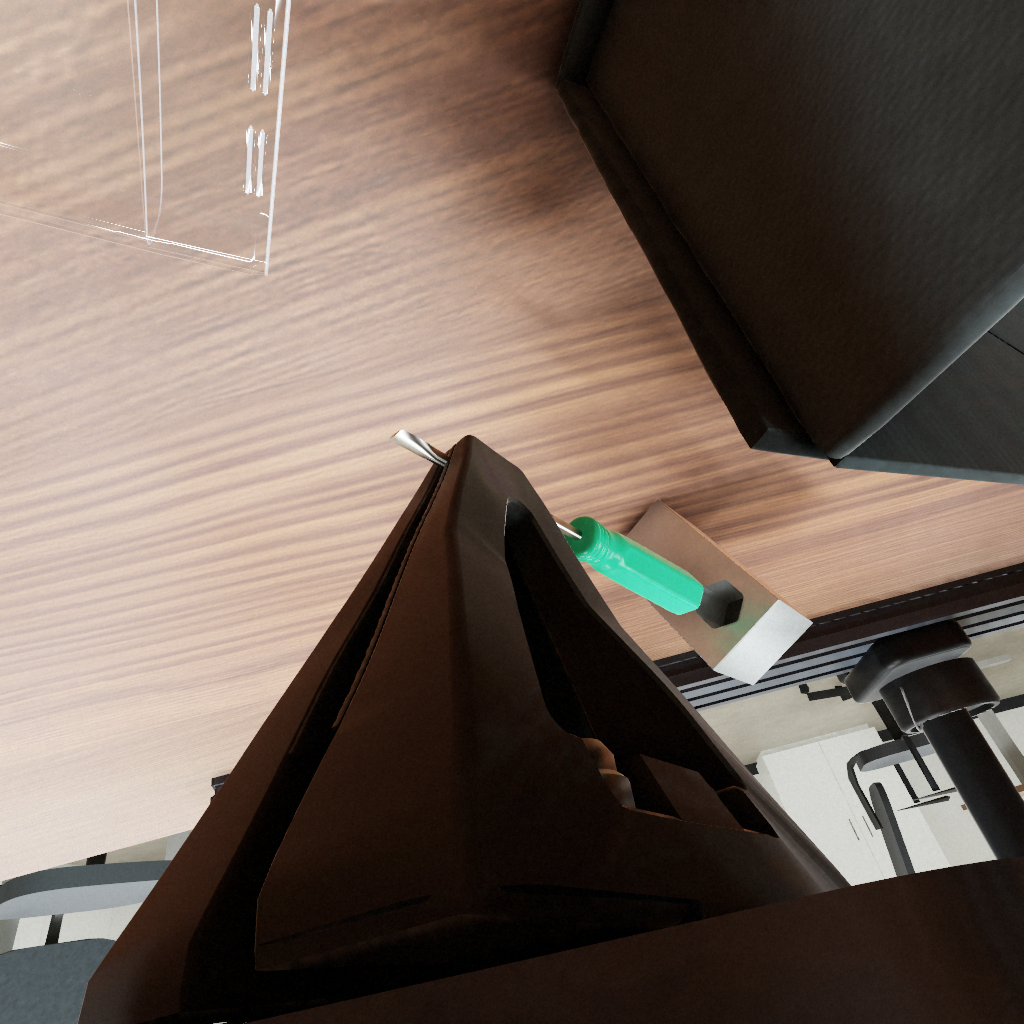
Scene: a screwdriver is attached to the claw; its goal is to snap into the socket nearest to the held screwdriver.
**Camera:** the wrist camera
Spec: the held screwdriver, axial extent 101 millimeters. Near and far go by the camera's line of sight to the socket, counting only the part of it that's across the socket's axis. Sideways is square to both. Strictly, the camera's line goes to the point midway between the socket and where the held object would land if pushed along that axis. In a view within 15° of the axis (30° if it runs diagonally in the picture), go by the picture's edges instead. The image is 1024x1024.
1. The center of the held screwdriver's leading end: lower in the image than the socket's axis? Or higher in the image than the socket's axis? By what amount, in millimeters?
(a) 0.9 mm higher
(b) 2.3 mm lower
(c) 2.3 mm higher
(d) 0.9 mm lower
b

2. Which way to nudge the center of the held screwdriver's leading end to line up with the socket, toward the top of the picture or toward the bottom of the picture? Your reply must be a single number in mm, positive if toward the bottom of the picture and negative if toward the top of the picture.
-2.3

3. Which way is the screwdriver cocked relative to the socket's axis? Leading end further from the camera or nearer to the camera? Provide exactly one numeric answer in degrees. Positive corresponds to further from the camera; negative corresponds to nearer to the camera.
-0.2

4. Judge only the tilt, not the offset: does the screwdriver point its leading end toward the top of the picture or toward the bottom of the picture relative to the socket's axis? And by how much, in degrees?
Down, 0.5°

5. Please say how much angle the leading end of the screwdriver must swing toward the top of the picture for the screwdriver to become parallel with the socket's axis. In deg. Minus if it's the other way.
+0.5

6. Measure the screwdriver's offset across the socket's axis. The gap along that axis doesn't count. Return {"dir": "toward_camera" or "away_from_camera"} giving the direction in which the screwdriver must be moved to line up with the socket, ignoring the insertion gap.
{"dir": "toward_camera"}
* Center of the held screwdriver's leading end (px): (687, 596)
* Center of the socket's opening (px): (719, 603)
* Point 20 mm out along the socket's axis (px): (687, 586)
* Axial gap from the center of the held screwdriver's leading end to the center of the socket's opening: 14.4 mm
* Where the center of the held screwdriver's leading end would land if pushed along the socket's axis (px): (710, 608)
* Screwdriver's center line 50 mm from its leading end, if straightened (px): (581, 539)
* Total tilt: 0.5°
